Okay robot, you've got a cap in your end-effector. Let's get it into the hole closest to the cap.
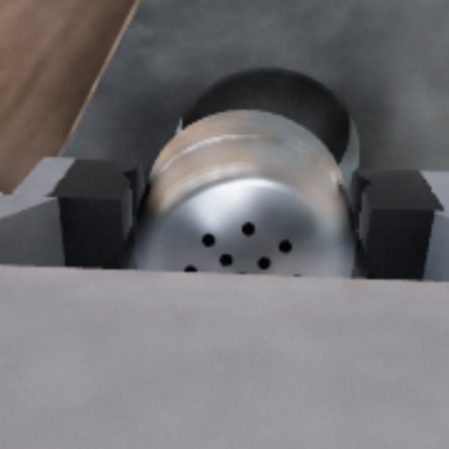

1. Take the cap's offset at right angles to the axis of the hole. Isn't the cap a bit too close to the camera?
No
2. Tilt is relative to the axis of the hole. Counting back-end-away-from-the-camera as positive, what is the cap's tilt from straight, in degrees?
-4 degrees
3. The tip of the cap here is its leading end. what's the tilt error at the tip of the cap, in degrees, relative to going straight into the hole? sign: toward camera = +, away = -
-4°
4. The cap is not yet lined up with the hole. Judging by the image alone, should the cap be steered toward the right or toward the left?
Toward the right
